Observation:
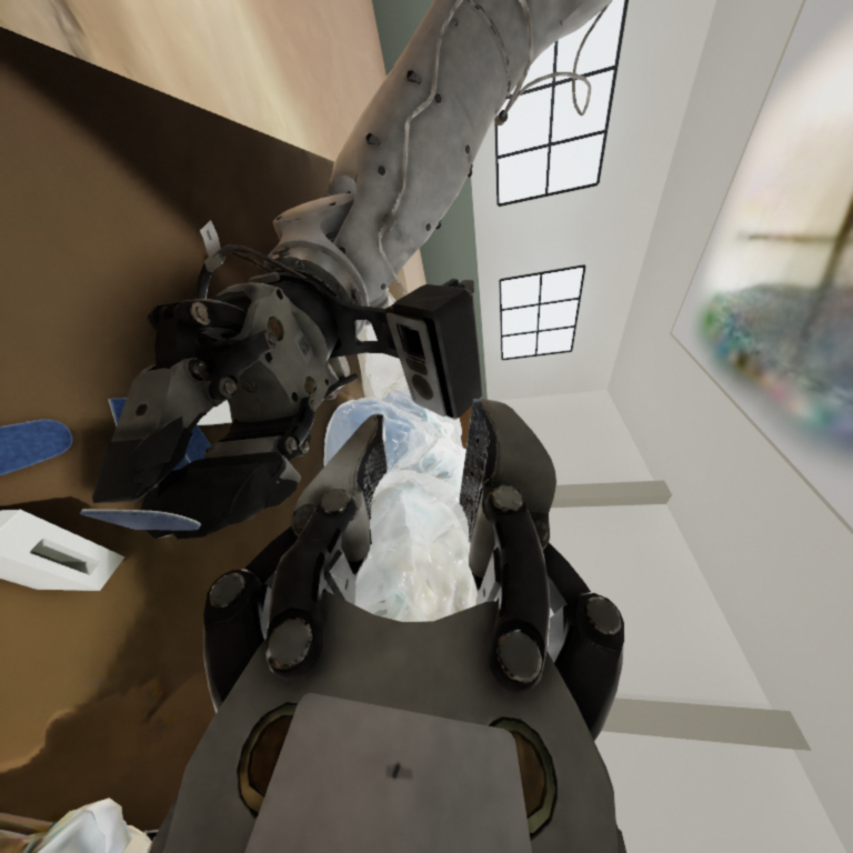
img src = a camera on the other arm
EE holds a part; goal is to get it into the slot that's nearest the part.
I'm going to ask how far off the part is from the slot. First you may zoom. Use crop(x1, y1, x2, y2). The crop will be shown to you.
crop(0, 410, 280, 690)
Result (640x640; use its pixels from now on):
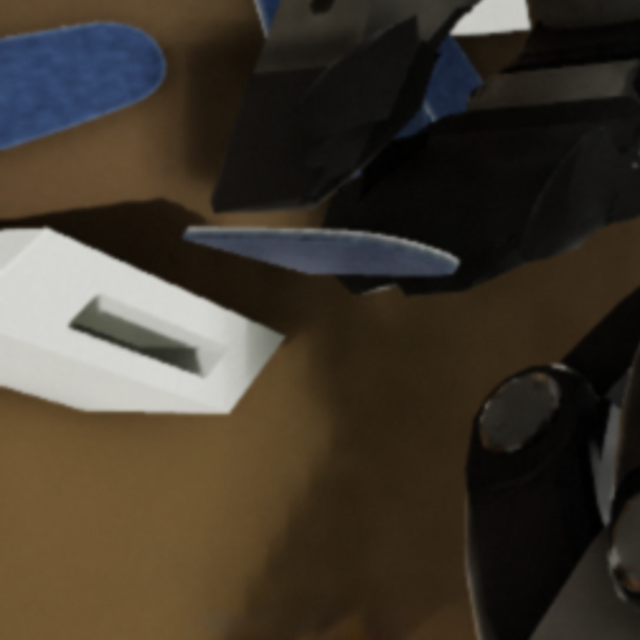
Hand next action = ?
Swing the part's back end 2° toward the top of the picture, pivoting on its leading end. Roll it 11° clockwise, as seen from its back end. Shift the part 13.3 mm toward the bottom of the picture and 7.4 mm to the far side. Then push it straight in.
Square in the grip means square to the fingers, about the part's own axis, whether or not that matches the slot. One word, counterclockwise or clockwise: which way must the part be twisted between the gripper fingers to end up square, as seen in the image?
clockwise
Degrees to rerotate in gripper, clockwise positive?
+11°
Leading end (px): (251, 251)
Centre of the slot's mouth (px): (154, 337)
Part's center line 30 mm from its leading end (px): (398, 254)
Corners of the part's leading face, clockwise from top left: (187, 226), (313, 263), (307, 273), (179, 238)
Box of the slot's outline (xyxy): [65, 292, 230, 378]
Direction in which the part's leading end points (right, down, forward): [-0.97, 0.05, 0.22]
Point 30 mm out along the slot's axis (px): (293, 337)
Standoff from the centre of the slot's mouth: 26.7 mm
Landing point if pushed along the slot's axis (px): (126, 255)
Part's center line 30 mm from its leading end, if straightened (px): (405, 246)
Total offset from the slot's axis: 15.2 mm
